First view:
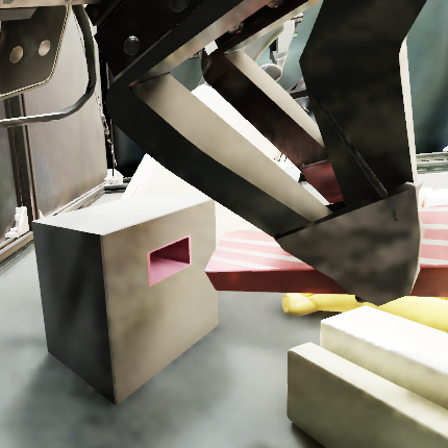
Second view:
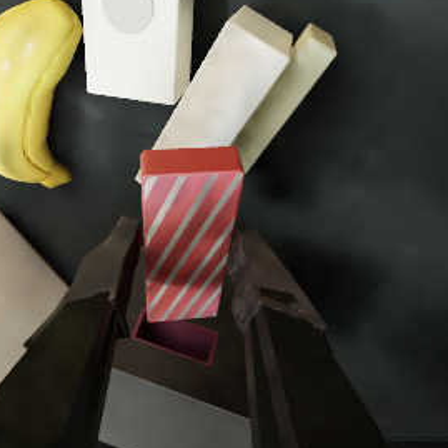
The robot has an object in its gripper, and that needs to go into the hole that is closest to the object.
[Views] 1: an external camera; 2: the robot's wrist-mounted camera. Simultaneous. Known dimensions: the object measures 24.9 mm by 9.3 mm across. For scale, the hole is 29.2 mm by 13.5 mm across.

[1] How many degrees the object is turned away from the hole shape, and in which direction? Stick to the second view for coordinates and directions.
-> 23° counterclockwise
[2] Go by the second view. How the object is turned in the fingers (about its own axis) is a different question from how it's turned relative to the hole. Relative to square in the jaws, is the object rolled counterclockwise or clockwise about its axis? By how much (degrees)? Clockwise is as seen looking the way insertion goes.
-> Counterclockwise, 8°
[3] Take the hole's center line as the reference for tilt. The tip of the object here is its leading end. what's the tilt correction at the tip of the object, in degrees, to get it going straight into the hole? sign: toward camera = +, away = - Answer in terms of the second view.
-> +14°
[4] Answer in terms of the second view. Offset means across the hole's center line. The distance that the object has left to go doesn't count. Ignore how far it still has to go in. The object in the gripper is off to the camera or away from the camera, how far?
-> To the camera, 4.3 mm.
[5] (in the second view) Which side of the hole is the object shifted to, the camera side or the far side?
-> The camera side, 4.3 mm.
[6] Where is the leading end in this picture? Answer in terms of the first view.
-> (219, 259)
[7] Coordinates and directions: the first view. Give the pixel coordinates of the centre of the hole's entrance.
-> (171, 259)
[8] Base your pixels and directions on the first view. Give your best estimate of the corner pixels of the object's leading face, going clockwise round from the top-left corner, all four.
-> (223, 231), (233, 249), (214, 291), (202, 271)
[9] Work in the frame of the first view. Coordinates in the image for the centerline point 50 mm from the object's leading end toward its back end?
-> (421, 249)
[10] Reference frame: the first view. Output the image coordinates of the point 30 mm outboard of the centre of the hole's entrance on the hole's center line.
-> (245, 275)
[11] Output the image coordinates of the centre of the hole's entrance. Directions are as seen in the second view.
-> (175, 334)
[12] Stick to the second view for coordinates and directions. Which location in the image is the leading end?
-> (181, 307)
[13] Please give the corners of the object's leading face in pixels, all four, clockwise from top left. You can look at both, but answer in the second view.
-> (146, 297), (213, 292), (217, 316), (147, 323)
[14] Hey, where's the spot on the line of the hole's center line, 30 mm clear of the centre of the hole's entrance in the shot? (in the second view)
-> (187, 280)
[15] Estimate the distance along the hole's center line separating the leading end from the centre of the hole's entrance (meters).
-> 0.0209 m
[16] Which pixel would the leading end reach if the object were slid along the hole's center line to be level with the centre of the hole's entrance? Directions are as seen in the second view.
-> (173, 344)
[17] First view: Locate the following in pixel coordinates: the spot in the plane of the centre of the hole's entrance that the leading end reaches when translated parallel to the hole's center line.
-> (170, 250)
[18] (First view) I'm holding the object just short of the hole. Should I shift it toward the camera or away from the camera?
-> I should shift it away from the camera.
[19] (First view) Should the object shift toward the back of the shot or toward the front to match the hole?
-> Toward the back
